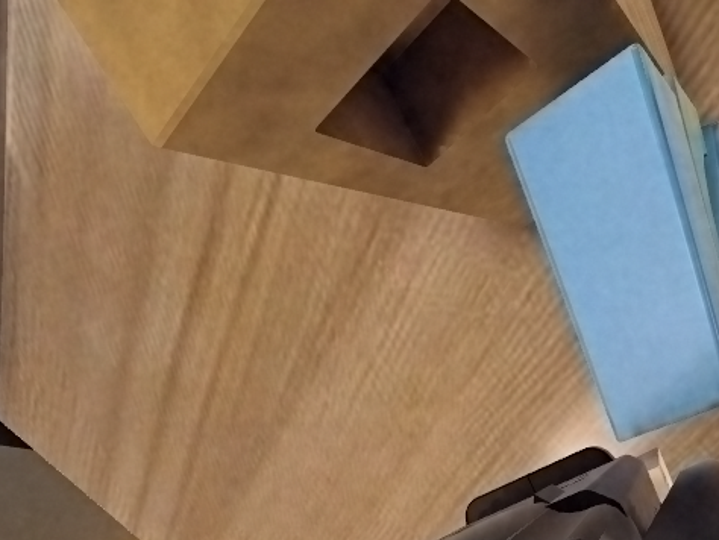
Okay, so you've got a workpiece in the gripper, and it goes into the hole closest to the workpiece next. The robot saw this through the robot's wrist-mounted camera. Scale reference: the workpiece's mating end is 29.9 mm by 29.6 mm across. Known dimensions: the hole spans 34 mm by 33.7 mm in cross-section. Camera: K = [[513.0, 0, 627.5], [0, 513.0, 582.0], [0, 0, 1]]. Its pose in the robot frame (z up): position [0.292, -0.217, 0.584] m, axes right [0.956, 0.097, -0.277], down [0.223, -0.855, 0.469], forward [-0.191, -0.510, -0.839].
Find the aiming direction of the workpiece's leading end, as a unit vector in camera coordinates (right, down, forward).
[-0.43, -0.84, -0.33]
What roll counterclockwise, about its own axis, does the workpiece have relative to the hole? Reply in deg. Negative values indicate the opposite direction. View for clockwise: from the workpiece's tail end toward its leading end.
-16.6
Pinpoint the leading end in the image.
(603, 480)
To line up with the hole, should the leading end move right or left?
Right
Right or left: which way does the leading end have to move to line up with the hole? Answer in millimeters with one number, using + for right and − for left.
2.8
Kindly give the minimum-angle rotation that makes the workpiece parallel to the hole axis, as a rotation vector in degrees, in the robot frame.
[0, 0, 0]
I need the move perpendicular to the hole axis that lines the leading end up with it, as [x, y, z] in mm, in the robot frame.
[1.5, 0.9, -3.0]
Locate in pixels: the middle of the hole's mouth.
(433, 96)
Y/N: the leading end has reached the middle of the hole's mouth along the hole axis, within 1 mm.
No
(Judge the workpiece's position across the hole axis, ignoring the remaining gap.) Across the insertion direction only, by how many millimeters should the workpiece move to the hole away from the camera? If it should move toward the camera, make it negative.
+2.1 mm
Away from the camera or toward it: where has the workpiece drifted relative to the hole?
Toward it
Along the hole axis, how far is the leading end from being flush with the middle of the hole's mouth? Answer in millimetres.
80.6 mm
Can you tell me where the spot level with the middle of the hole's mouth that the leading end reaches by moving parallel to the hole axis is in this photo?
(417, 97)
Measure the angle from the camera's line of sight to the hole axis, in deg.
63.9°
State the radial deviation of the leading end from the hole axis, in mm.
3.5 mm
